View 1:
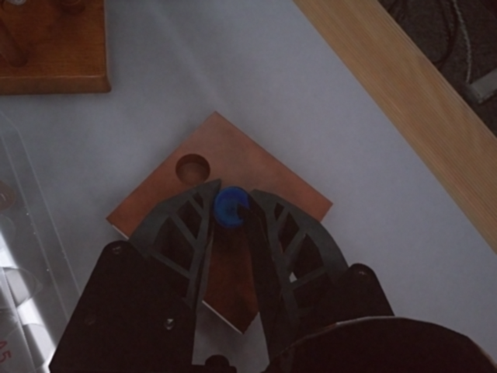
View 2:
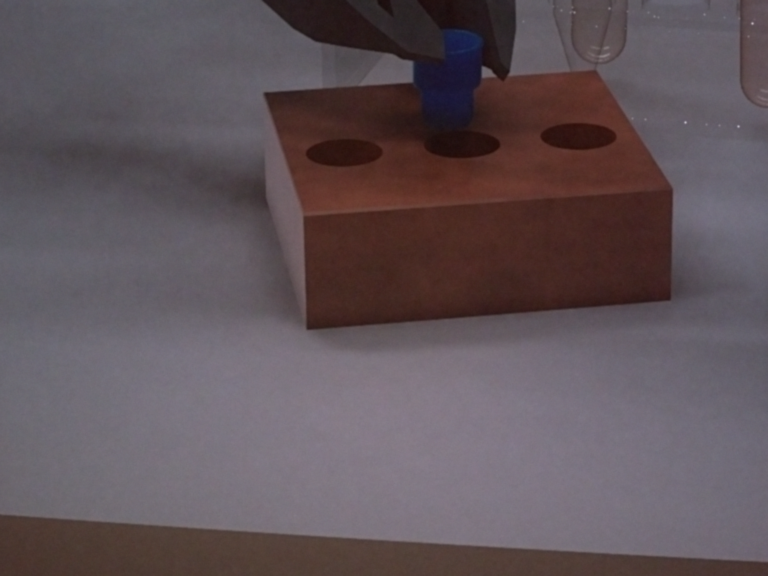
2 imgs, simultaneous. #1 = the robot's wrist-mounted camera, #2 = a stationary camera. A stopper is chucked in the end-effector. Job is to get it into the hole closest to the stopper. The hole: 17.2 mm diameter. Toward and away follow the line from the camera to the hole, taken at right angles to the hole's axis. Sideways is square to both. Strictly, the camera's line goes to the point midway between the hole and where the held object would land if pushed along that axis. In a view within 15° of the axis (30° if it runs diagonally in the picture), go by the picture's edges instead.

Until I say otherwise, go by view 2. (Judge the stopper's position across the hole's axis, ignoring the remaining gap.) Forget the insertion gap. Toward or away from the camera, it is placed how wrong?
Too far away from the camera

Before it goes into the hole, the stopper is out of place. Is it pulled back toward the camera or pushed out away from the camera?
Pushed out

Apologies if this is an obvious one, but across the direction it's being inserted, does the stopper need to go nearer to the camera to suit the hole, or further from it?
nearer

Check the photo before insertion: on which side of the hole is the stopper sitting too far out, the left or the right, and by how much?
The left, 3 mm
